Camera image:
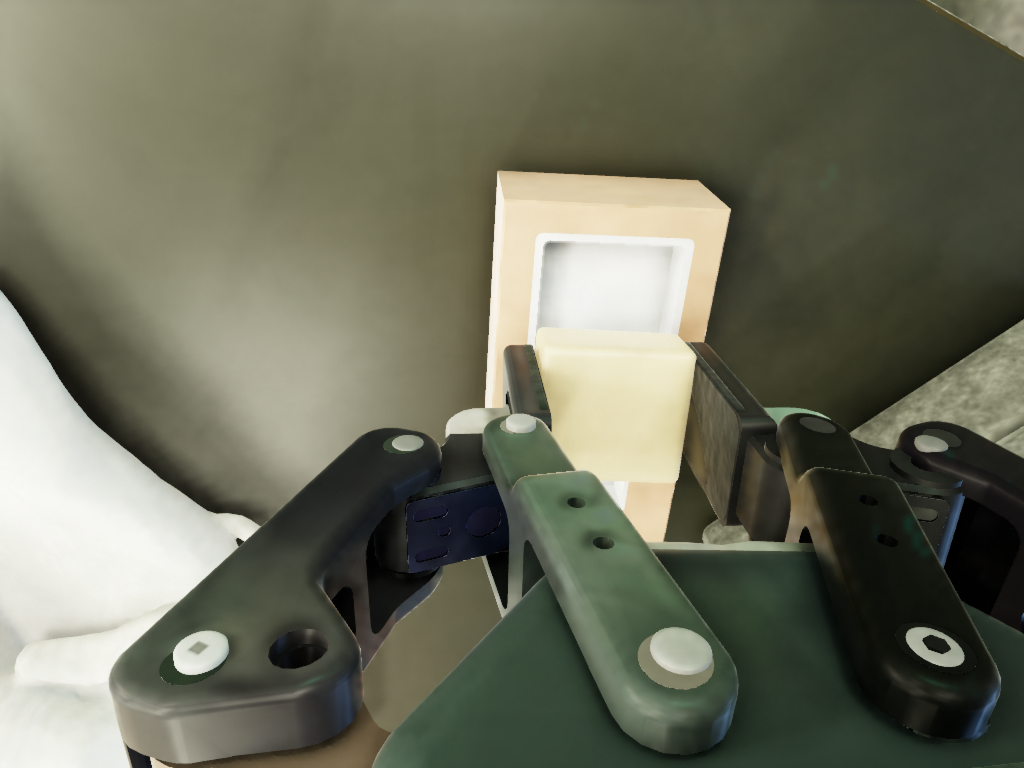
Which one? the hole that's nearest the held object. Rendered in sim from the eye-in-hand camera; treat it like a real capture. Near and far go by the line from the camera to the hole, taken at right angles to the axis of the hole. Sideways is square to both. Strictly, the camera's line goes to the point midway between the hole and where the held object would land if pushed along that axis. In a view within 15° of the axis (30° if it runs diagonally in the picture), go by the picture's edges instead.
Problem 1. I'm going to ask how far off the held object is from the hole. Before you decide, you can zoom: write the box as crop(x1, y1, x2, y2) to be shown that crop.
crop(360, 130, 780, 550)
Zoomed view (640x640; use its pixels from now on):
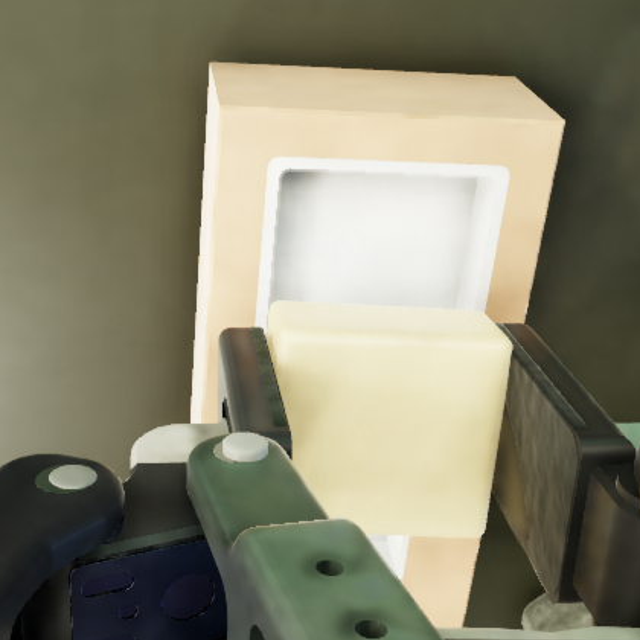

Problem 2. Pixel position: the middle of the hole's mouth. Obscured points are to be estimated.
[377, 268]

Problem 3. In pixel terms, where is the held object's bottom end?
[367, 399]

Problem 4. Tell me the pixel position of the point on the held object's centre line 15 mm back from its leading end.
[385, 437]

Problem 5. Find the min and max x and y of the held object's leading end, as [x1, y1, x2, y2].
[253, 297, 485, 494]

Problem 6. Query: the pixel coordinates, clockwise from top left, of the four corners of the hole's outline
[280, 167], [497, 176], [464, 360], [263, 354]

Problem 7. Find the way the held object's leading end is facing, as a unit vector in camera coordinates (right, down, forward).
[-0.06, -0.34, 0.94]

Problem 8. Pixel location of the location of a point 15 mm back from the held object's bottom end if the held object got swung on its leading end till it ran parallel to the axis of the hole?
[385, 452]

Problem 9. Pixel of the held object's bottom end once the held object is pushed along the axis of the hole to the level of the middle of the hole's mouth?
[349, 349]

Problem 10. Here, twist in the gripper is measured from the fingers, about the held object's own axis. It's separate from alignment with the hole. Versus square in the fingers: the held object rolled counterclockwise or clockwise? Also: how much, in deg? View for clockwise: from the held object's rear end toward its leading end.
Clockwise, 2 degrees

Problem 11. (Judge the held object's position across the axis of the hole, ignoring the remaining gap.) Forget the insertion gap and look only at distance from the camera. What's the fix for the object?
Move it toward the camera.

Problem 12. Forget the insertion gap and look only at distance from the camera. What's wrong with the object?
Too far from the camera.

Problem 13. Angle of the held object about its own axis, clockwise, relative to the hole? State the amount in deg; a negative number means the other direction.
+1

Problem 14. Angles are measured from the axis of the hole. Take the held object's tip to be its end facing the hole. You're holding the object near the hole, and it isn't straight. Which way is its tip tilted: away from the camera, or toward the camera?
away

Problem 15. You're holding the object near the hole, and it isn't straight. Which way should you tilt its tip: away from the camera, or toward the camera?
toward

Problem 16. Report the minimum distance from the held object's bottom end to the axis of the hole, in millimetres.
14.5 mm
